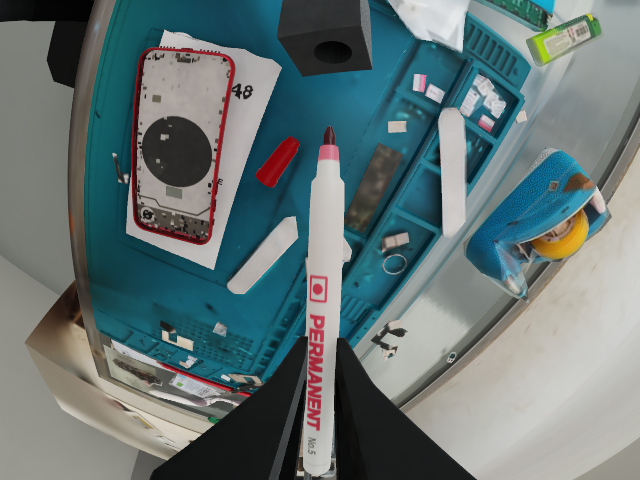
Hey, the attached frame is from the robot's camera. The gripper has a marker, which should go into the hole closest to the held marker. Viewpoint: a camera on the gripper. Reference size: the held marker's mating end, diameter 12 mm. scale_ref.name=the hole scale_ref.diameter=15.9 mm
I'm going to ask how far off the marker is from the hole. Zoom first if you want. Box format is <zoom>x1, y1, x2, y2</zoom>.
<zoom>210, 10, 440, 240</zoom>
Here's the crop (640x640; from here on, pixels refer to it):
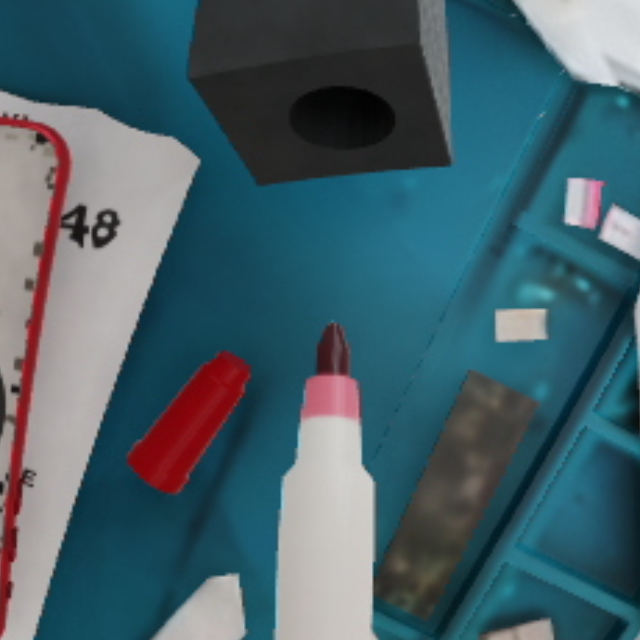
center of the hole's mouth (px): (341, 119)
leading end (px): (333, 322)
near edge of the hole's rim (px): (343, 86)
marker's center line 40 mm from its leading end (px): (323, 623)
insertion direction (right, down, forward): [0.04, -1.00, 0.05]
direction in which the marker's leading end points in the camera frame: [0.04, -1.00, -0.02]
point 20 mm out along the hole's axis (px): (338, 228)
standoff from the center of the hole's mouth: 35.0 mm
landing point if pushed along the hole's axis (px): (340, 118)
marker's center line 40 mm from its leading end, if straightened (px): (321, 622)

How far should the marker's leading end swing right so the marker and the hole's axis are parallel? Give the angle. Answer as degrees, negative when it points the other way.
0

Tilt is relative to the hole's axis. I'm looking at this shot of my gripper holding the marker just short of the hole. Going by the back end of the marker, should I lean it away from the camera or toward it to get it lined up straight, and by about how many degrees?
Toward the camera, 4°

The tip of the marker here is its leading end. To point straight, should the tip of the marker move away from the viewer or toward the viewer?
away
